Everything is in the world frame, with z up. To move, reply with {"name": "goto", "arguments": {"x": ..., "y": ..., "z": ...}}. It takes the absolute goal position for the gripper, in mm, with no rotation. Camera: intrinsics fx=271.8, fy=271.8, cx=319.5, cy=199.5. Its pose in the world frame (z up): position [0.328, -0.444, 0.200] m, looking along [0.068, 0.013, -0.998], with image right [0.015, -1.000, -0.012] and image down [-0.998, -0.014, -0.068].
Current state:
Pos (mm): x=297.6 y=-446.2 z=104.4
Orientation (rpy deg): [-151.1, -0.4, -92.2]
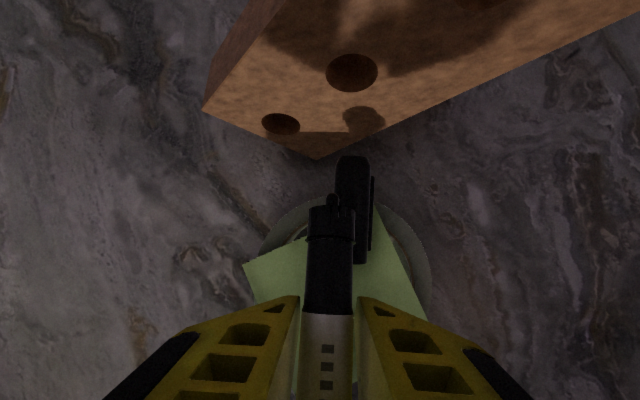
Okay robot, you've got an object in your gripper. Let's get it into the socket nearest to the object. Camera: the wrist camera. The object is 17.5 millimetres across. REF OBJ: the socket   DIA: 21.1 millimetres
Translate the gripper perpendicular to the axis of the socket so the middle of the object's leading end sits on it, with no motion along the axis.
{"name": "goto", "arguments": {"x": 298.3, "y": -451.8, "z": 108.3}}
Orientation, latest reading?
[-151.1, -0.4, -92.2]
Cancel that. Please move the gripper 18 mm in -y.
{"name": "goto", "arguments": {"x": 297.6, "y": -464.2, "z": 104.4}}
